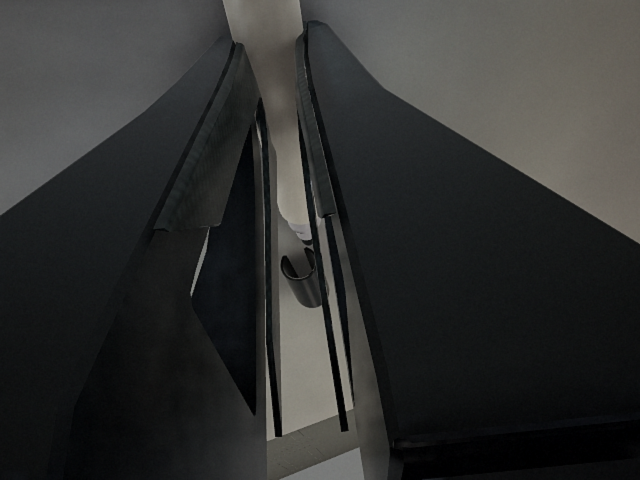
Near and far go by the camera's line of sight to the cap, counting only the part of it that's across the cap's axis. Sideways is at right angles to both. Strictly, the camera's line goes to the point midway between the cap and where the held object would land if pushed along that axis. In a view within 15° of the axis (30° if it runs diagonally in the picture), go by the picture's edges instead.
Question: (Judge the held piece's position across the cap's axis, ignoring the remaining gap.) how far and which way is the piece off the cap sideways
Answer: 4.6 mm right
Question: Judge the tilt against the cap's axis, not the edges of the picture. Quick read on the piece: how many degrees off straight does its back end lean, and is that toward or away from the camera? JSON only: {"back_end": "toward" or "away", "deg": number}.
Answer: {"back_end": "toward", "deg": 2}
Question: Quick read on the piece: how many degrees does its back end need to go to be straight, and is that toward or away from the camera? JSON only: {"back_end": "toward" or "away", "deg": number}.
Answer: {"back_end": "away", "deg": 2}
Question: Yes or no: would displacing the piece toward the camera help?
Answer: Yes
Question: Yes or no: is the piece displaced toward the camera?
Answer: No
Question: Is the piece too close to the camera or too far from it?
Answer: Too far
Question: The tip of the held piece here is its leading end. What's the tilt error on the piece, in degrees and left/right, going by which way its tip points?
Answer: 5° left
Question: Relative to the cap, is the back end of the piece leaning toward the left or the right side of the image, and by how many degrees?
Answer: Toward the right side, 5 degrees
